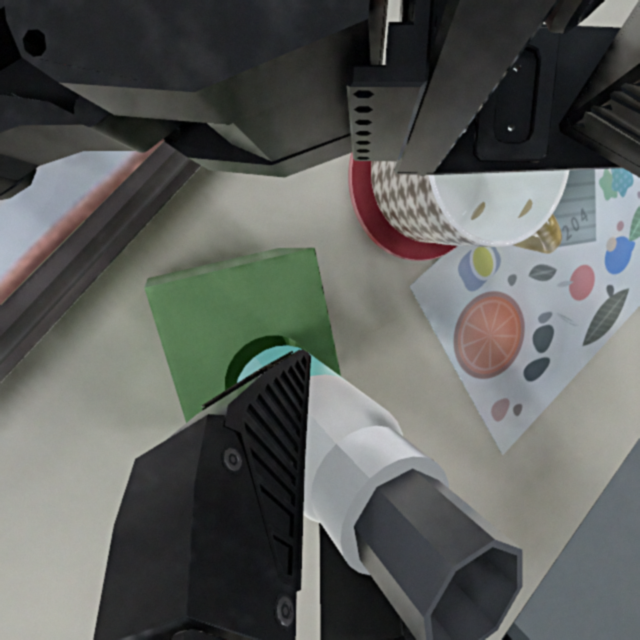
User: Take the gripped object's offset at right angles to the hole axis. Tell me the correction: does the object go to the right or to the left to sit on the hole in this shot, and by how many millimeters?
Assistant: To the left, 1.4 millimeters
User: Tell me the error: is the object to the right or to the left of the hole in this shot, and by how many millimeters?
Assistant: To the right, 1.4 millimeters
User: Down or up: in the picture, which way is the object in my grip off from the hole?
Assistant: down
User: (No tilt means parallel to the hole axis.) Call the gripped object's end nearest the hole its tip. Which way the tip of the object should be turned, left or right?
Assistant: It should be turned to the right.
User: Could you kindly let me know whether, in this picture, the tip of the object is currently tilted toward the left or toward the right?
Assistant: The tip is tilted toward the left.
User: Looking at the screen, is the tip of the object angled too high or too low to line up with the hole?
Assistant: Too high
